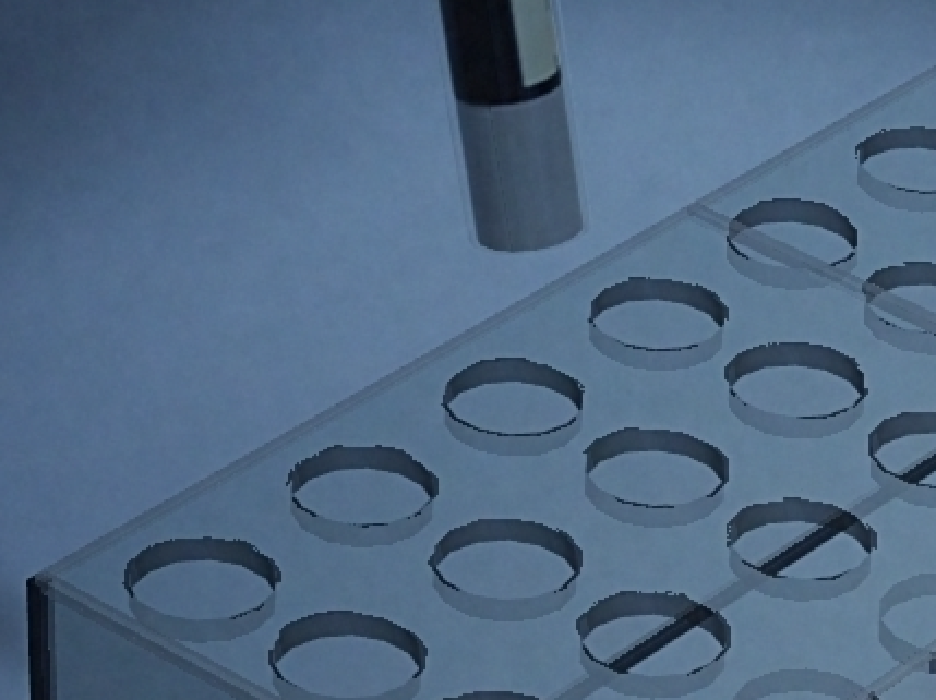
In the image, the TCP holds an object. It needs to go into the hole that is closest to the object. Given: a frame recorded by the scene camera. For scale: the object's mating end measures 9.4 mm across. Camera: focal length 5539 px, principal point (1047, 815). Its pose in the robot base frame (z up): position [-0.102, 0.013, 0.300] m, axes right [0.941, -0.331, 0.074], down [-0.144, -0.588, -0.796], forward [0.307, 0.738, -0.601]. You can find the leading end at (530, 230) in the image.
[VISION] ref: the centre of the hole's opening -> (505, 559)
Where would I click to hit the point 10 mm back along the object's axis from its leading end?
(511, 108)
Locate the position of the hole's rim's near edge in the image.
(504, 601)
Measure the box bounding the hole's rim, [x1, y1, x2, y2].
[433, 519, 577, 600]
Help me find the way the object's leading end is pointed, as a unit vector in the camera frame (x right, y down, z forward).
[0.10, 0.87, 0.48]
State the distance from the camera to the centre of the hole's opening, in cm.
44.9 cm
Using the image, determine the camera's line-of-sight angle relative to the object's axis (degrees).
68.0
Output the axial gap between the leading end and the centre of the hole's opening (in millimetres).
33.6
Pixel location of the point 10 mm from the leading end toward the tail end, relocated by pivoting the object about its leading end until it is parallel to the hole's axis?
(532, 116)
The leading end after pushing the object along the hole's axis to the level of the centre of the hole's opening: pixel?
(522, 591)
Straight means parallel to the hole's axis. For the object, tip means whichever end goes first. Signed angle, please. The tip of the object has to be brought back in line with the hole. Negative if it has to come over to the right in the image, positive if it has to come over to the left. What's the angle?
9.4°
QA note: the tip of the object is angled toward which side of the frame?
Right
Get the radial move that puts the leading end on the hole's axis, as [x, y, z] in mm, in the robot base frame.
[-0.2, 4.6, 0.0]
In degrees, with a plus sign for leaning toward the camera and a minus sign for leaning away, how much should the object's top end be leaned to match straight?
+8.9°
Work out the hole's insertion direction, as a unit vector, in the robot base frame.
[0.00, 0.00, -1.00]
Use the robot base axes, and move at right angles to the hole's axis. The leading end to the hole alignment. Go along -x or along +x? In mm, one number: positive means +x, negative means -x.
-0.2
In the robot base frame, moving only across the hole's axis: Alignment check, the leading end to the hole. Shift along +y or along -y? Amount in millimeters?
4.6 mm +y
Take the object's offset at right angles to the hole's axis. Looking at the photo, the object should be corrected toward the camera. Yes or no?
No
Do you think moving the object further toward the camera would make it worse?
Yes
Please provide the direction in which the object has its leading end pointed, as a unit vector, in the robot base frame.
[0.12, -0.19, -0.97]
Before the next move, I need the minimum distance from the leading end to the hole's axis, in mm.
4.6
